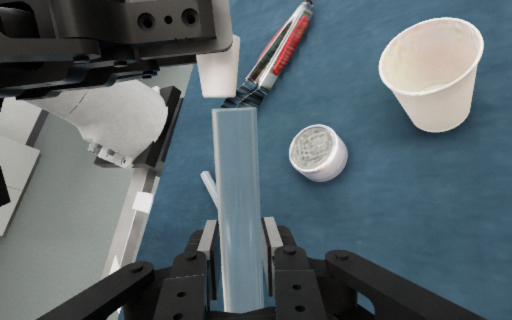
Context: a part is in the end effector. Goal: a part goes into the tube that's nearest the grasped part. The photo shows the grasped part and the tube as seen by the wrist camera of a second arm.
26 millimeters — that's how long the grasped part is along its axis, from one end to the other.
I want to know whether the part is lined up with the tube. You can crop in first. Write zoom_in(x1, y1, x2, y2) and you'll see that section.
zoom_in(190, 20, 300, 130)
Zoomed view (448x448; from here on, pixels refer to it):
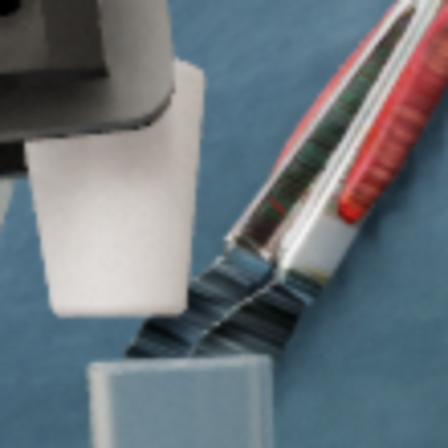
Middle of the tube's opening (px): (179, 358)
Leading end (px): (119, 314)
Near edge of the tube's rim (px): (181, 358)
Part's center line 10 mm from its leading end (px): (116, 224)
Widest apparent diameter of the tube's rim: 162 px
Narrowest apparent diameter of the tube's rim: 2 px
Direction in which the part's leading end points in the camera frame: [0.02, 0.98, 0.20]
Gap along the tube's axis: 5 mm
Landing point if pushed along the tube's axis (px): (122, 361)
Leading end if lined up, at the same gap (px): (177, 312)
